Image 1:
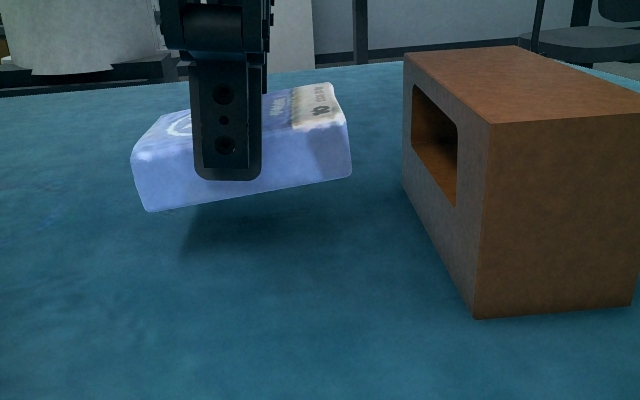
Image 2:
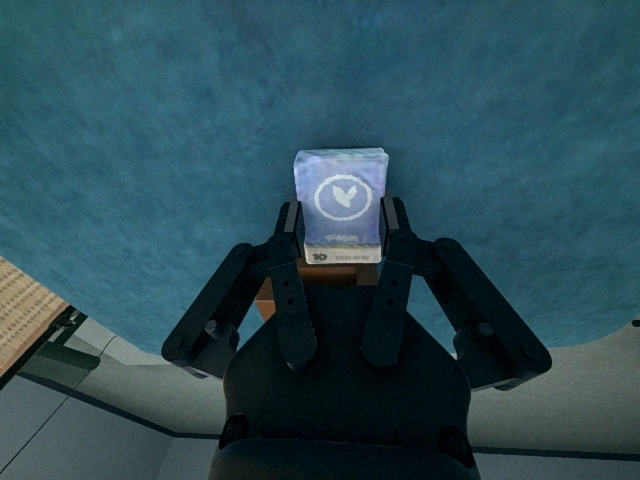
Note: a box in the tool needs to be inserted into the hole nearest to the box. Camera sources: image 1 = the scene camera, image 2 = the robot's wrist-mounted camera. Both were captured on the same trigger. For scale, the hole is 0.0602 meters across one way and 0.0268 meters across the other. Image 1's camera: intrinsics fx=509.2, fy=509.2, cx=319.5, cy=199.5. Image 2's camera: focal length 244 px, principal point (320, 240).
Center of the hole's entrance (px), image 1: (431, 137)
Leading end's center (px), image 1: (343, 122)
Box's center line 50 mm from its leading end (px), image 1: (216, 148)
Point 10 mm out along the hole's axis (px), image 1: (403, 140)
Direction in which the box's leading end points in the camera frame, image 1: [0.98, -0.19, -0.03]
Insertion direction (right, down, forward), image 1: [1.00, -0.08, 0.04]
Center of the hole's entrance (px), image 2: (321, 279)
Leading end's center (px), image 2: (342, 255)
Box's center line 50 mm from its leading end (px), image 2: (340, 193)
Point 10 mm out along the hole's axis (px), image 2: (320, 271)
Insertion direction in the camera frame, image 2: [0.10, 0.75, 0.65]
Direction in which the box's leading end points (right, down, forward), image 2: [0.07, 0.83, 0.55]
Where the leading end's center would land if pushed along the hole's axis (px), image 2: (343, 280)
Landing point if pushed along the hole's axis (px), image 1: (418, 117)
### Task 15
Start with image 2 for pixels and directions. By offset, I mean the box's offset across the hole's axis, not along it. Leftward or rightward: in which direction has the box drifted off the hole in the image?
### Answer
Rightward
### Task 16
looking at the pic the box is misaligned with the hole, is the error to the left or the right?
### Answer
to the right
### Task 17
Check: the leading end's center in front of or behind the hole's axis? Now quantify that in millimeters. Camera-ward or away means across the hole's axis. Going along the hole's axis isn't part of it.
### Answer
In front, 4.0 mm
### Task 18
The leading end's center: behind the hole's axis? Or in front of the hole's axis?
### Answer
In front
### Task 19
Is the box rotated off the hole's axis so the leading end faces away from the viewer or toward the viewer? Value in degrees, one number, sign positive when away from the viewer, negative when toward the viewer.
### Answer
-7.3
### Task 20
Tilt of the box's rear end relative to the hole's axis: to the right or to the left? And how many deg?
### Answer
Right, 1.8°
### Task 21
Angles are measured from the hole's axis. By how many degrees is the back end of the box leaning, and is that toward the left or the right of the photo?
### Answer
1.8°, toward the right.
